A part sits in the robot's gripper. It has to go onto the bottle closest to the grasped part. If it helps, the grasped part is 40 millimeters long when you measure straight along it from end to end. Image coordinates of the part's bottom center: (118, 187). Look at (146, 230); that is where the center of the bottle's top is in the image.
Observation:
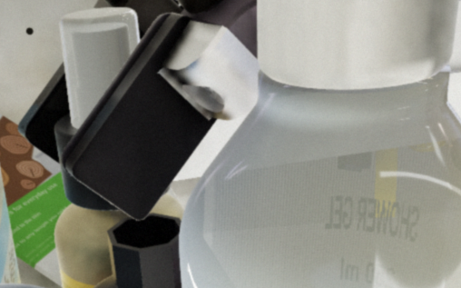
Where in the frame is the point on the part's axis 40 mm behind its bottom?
(97, 13)

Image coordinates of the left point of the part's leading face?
(64, 193)

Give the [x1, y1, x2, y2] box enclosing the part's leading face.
[65, 167, 172, 212]

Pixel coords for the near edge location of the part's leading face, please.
(120, 211)

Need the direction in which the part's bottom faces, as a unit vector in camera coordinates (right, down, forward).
[0.10, 0.89, 0.44]

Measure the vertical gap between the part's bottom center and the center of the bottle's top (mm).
14.2 mm

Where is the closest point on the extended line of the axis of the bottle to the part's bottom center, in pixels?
(141, 179)

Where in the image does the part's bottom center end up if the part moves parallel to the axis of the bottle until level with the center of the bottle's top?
(124, 240)

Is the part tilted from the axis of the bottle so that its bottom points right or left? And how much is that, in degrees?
0 degrees

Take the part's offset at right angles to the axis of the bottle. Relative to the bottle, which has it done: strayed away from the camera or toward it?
toward

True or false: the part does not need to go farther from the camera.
False

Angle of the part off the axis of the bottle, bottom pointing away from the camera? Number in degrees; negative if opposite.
1

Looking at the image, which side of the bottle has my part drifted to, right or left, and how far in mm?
Left, 5.7 mm

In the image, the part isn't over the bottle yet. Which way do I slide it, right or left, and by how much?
Right, 5.7 mm
